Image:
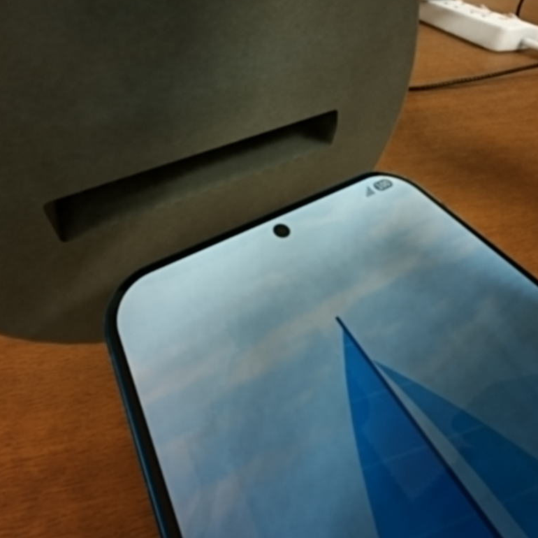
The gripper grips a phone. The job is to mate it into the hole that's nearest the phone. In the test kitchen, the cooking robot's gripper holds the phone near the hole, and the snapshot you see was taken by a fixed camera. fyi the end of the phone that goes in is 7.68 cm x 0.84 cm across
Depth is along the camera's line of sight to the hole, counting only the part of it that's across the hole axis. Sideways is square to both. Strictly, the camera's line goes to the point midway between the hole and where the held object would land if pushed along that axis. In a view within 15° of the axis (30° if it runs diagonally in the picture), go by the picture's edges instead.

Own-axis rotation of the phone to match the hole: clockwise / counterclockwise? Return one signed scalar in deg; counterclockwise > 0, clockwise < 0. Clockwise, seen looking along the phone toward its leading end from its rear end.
1
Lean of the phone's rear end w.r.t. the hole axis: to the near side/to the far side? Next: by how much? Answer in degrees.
Far side, 6°
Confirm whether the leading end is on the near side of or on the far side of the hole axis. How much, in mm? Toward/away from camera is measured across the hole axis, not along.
Far side, 3.8 mm
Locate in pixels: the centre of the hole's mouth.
[216, 168]
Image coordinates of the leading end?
[267, 220]
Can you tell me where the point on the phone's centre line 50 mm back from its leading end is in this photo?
[457, 474]
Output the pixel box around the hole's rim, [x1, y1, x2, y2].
[40, 107, 340, 244]
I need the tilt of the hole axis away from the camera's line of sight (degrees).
43°
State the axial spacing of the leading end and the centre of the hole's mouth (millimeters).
20.4 mm
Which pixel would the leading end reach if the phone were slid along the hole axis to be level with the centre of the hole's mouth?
[226, 173]
